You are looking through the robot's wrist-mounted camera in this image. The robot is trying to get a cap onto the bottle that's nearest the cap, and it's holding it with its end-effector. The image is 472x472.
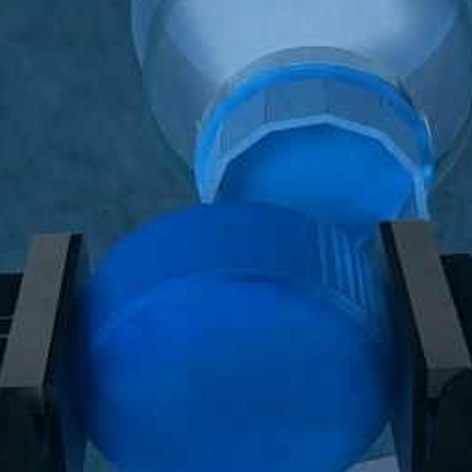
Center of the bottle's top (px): [315, 214]
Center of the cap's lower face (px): [233, 321]
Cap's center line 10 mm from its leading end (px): [236, 375]
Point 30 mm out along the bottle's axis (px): [320, 335]
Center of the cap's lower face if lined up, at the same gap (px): [321, 347]
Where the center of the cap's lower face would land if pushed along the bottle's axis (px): [239, 191]

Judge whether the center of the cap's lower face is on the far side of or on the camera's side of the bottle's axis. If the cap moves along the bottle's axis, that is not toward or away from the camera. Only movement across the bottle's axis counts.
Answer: Camera's side

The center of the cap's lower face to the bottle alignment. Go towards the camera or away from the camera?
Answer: Away

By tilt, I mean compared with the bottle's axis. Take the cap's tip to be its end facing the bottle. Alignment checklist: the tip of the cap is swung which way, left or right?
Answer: left

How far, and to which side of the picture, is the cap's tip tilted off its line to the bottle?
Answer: 3° to the left

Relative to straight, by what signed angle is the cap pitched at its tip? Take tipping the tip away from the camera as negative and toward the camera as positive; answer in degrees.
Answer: +5°

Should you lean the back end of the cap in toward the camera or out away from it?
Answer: toward
